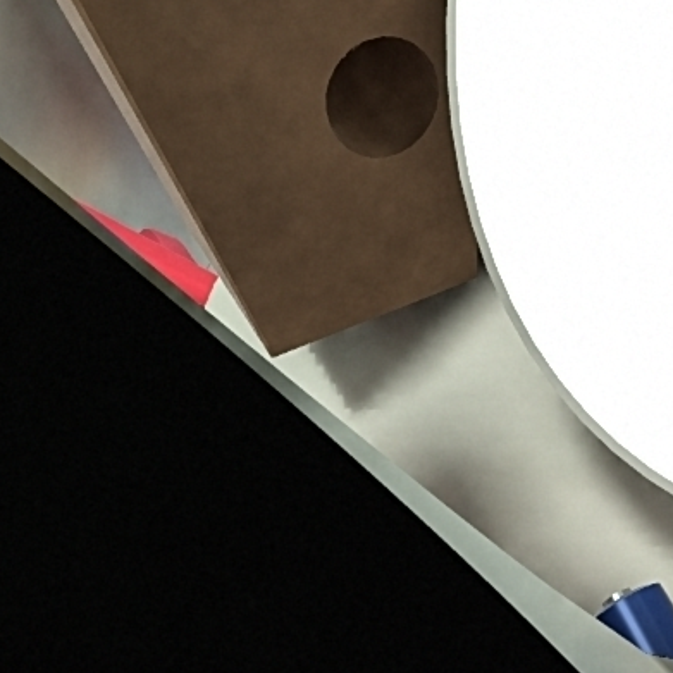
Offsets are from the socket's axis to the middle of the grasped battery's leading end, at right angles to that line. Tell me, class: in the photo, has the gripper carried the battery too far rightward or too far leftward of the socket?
It has carried it too far leftward.
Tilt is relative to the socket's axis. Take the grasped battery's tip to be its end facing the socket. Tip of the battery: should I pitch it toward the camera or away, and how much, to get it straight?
Toward, 5.3°
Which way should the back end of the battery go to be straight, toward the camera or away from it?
Away from the camera, by 5.3°.
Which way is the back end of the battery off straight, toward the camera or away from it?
Toward the camera, by 5.3°.
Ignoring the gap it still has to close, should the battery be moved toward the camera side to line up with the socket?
Yes
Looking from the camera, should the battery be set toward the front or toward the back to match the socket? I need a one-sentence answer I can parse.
It should be set toward the front.
